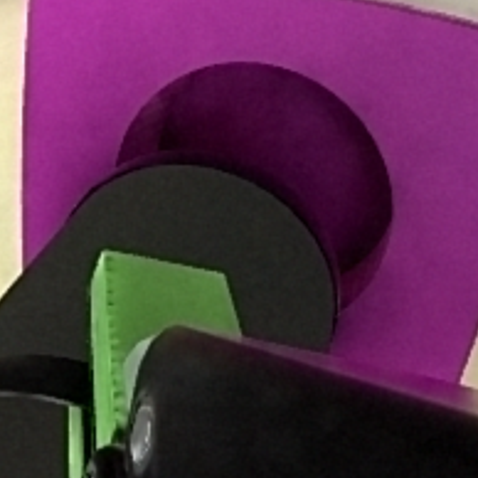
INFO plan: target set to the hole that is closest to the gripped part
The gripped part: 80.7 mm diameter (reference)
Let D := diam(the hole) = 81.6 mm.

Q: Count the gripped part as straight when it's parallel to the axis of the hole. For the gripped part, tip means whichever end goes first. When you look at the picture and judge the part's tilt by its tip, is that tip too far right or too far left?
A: The tip is too far left.

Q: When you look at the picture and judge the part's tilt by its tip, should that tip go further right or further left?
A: The tip should go further right.

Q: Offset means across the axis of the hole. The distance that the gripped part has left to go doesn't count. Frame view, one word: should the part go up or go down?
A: up

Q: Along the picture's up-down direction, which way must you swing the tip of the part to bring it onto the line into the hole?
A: Downward

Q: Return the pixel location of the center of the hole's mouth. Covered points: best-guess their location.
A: (245, 207)

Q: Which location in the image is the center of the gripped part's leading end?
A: (197, 284)

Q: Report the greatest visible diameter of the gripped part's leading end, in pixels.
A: 282

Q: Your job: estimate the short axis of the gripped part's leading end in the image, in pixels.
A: 240

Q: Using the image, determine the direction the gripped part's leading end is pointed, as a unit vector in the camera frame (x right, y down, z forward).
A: [0.13, -0.55, 0.83]

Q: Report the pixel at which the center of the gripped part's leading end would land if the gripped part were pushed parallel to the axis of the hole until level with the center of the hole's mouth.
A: (208, 269)
